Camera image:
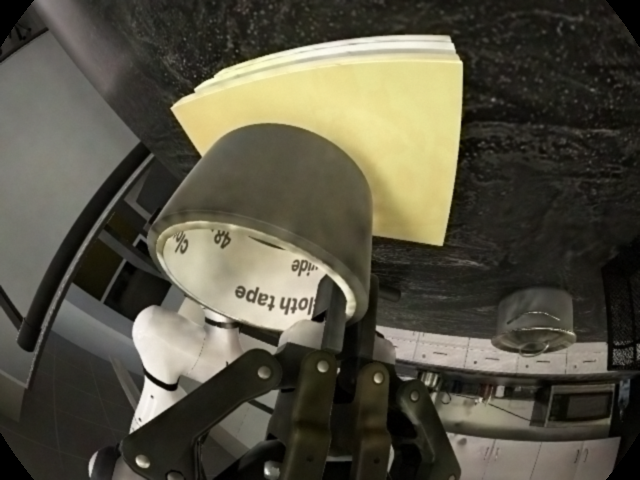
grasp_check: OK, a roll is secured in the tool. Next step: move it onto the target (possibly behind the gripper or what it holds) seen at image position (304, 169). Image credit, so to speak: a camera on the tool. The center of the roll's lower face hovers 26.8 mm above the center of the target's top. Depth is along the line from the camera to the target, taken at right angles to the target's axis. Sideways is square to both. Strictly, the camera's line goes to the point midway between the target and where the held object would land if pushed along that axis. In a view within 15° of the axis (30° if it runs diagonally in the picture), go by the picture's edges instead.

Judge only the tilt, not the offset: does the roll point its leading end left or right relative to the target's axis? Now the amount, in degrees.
7° left
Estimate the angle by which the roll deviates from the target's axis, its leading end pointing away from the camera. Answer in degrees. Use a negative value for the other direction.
12
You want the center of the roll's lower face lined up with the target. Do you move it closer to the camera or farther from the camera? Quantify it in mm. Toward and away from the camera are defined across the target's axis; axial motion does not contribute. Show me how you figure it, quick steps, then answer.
Leading end at (281, 205), target at (304, 169)
Gap along the axis ≈ 26.8 mm
Pushed straight on, it lands at (302, 168)
Its miss has a component of 0.6 px farther from the camera
Scale that way ≈ 1.18 px/mm
Offset = 0.6 / 1.18 = 0.5 mm
Final answer: 0.5 mm closer
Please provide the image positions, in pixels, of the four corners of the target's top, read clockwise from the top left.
(168, 108), (463, 62), (443, 246), (244, 217)
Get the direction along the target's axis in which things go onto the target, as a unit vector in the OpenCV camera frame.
[0.35, -0.81, 0.47]
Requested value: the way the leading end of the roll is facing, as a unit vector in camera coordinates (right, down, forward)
[0.16, -0.77, 0.62]
